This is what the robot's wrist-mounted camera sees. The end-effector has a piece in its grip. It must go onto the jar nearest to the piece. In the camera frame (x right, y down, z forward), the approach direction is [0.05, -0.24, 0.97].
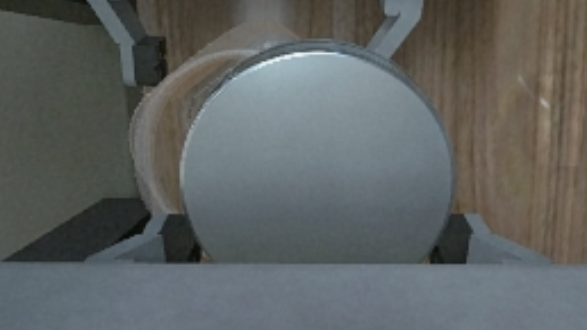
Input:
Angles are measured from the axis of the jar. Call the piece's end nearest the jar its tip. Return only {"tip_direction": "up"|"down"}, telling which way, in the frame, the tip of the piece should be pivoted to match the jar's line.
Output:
{"tip_direction": "down"}
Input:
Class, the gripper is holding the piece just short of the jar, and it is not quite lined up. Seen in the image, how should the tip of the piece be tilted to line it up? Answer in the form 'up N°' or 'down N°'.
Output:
down 9°
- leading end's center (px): (315, 174)
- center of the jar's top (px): (239, 163)
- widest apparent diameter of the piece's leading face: 262 px
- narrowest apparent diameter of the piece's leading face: 246 px
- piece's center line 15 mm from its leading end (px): (315, 191)
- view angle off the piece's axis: 20 degrees
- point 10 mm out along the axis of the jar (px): (235, 168)
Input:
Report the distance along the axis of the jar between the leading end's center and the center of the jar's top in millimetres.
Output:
Unclear when looking along the axis: about 11 to 33 mm. A look from the side would settle it.
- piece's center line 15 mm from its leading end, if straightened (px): (315, 183)
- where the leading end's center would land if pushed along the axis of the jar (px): (315, 164)
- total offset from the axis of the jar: 27 mm
